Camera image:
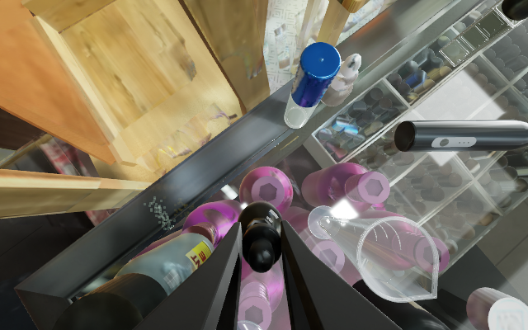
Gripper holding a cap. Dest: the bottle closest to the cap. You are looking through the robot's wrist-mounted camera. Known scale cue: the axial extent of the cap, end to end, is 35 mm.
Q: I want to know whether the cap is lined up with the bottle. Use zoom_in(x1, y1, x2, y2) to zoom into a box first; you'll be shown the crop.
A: zoom_in(220, 180, 320, 280)
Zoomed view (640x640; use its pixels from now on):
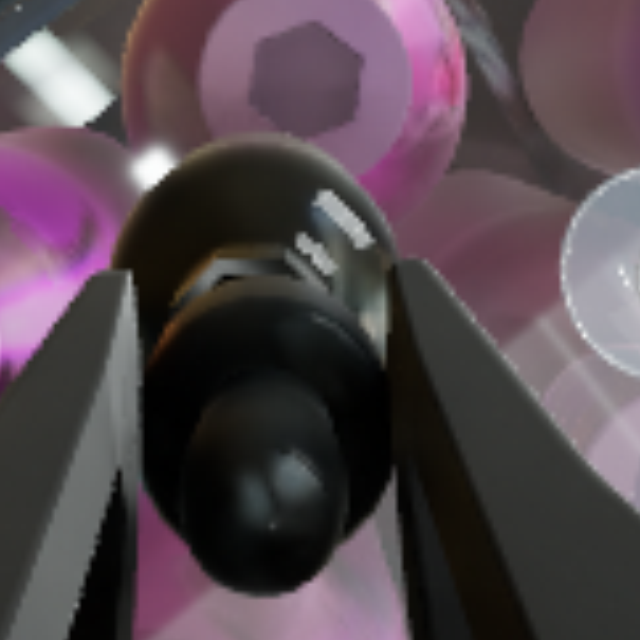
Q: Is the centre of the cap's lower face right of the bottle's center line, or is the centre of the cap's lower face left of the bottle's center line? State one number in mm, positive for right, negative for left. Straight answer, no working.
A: 1.5
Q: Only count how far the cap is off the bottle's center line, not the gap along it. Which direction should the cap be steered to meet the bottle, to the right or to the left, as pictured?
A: It should be steered to the left.
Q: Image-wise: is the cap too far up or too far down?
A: Too far down
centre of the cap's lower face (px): (266, 396)
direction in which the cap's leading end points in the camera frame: [0.00, 0.13, 0.99]
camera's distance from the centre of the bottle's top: 13.5 cm
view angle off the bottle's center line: 10.9°
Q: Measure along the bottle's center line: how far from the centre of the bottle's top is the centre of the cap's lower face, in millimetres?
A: Hard to tell from nearly end-on: probably 4 to 18 mm. A side view would settle it.
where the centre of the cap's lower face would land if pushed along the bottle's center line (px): (266, 376)
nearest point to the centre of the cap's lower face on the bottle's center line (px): (250, 360)
